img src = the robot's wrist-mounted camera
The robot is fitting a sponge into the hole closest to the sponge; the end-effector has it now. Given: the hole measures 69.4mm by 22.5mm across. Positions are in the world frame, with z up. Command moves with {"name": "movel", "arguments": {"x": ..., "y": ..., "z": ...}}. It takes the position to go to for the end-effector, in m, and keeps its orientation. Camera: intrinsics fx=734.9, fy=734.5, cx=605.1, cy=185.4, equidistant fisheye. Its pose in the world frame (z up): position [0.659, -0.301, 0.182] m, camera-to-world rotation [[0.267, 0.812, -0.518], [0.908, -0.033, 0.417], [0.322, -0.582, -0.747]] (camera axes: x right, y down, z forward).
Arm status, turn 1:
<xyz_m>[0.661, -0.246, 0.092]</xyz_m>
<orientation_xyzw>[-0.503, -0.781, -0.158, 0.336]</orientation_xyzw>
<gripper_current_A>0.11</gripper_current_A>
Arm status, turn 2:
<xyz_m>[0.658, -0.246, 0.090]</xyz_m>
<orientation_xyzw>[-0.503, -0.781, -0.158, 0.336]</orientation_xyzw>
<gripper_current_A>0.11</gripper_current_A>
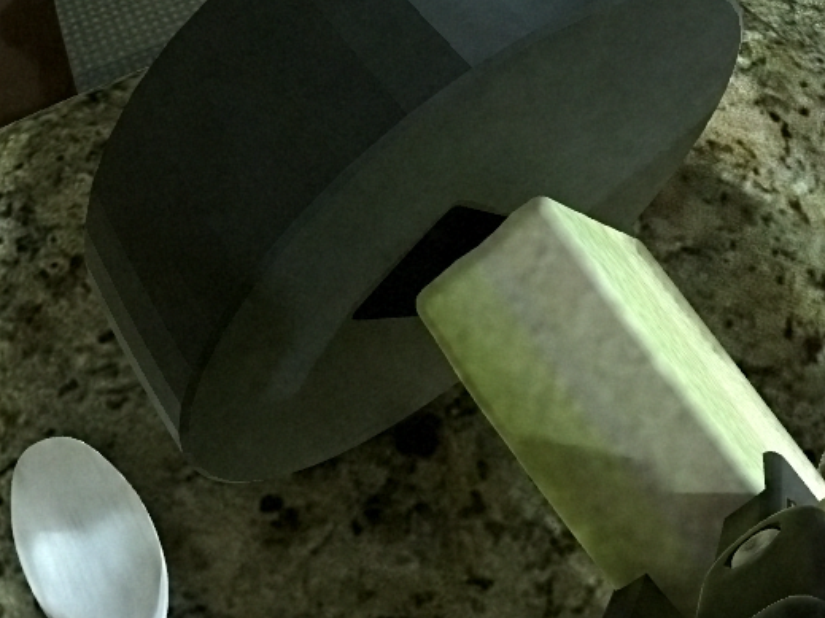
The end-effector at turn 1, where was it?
[0.661, -0.246, 0.092]
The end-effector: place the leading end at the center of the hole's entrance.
{"name": "movel", "arguments": {"x": 0.654, "y": -0.252, "z": 0.079}}
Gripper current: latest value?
0.11 A
